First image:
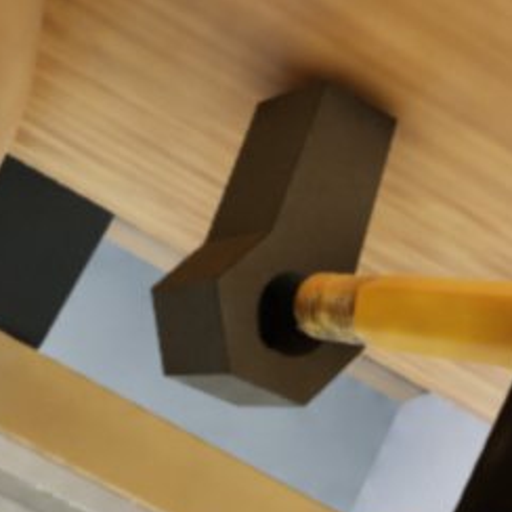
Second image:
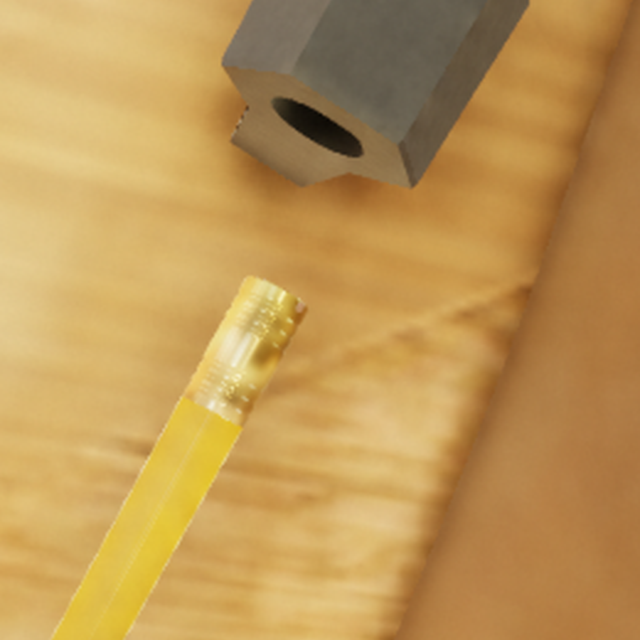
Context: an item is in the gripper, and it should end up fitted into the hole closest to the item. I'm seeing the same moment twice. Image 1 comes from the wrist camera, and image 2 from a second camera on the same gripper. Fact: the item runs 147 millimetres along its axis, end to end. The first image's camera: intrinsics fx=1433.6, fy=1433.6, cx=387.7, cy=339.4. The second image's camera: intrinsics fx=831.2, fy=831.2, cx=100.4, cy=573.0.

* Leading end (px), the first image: (321, 306)
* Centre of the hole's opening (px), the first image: (293, 315)
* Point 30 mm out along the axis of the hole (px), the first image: (439, 302)
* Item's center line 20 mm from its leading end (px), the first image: (417, 316)
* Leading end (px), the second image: (278, 294)
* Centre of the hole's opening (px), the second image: (318, 128)
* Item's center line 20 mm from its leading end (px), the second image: (182, 469)
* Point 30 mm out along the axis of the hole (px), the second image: (161, 401)
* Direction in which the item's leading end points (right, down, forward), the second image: [0.47, -0.86, -0.20]
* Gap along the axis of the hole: 14.8 mm
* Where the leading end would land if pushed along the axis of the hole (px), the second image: (363, 152)
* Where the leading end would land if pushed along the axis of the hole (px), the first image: (257, 313)

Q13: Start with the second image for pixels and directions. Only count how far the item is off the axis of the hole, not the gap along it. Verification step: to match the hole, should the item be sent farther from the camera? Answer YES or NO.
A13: YES

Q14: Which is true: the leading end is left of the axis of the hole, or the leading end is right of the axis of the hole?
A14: Right

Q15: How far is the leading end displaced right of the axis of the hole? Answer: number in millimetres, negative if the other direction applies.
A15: +4.9

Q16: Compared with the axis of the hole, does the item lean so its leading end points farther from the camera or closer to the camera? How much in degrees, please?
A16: 6 degrees farther

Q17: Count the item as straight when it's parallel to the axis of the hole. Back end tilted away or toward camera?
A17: toward
